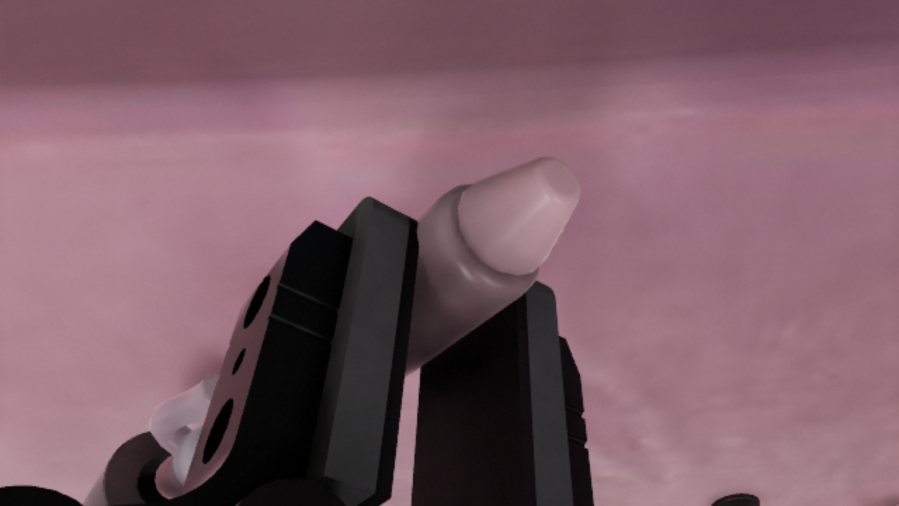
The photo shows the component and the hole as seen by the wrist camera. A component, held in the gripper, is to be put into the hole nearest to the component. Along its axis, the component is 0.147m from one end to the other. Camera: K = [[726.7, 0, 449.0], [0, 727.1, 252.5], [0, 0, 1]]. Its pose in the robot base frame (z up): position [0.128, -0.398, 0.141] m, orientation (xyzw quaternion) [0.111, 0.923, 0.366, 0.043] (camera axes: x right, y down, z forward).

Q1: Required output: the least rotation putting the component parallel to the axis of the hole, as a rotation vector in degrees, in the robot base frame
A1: [9, -10, 1]
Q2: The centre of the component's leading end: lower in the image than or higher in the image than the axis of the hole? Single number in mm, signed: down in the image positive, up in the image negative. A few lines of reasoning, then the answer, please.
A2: Leading end at x=175, y=479, hole at x=167, y=483
Gap along the axis ≈ 3.3 mm
Pushed straight in, it lands at x=171, y=485
Its miss has a component of 0.7 px down in the image
Scale that way ≈ 3.81 px/mm
Offset = 0.7 / 3.81 = 0.2 mm
So: 0.2
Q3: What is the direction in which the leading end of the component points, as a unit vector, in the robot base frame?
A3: [0.72, 0.65, -0.23]
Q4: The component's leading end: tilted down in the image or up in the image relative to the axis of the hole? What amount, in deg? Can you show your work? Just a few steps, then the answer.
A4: Leading end at x=175, y=479
50 mm back along its center line: x=245, y=427
If it were straight, that would be at x=255, y=376
The difference has a component of 47.2 px down in the image
At about 4.17 px/mm, that's 47.2 / 4.17 = 11.3 mm
Its rear end leans asin(11.3 / 50) = 13° that way, so its leading end points up in the image
So: 13° up
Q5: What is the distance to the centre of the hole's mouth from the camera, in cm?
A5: 20.5 cm
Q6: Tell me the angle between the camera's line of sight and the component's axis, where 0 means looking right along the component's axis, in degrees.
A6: 18
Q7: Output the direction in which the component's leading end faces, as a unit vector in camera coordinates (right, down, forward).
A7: [-0.55, 0.43, 0.72]
